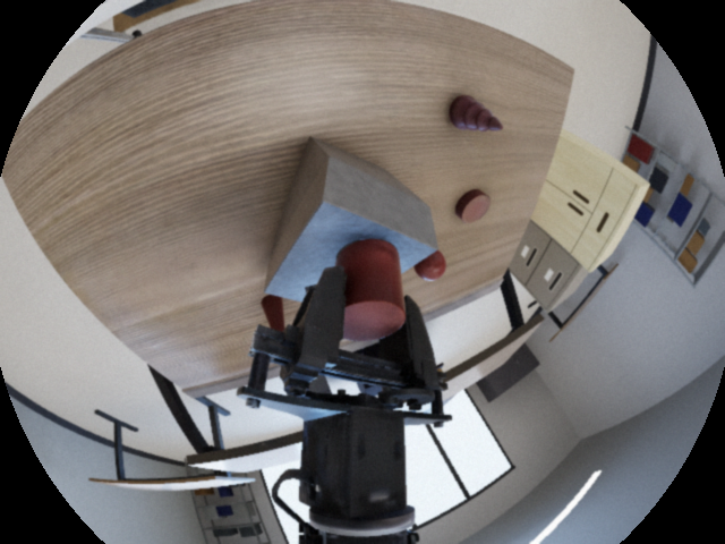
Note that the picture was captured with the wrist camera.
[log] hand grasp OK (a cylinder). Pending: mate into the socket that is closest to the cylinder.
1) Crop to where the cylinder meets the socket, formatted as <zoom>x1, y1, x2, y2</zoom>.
<zoom>310, 160, 490, 340</zoom>
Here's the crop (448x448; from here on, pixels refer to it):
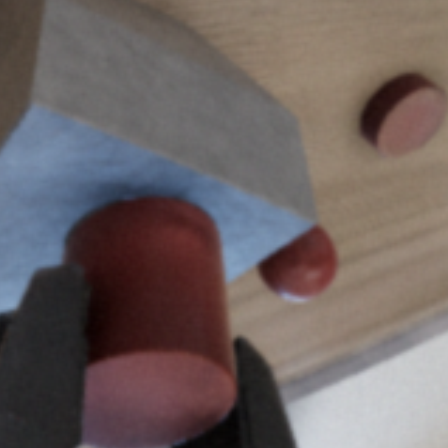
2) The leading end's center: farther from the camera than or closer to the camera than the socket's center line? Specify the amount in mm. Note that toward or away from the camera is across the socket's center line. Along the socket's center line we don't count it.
Closer, 7 mm
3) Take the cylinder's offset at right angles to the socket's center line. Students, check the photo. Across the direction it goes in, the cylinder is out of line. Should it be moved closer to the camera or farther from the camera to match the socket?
Farther
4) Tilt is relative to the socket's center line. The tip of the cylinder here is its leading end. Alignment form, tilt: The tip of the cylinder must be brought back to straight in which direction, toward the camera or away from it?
The tip must be brought back 11° toward the camera.
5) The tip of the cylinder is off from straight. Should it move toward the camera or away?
toward
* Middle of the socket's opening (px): (139, 244)
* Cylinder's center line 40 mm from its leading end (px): (143, 407)
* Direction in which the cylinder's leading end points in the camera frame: [-0.01, -0.75, 0.66]
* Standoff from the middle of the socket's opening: 8 mm
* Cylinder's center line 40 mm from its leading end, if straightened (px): (141, 422)
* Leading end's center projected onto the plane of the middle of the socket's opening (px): (140, 228)
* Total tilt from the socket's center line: 12°
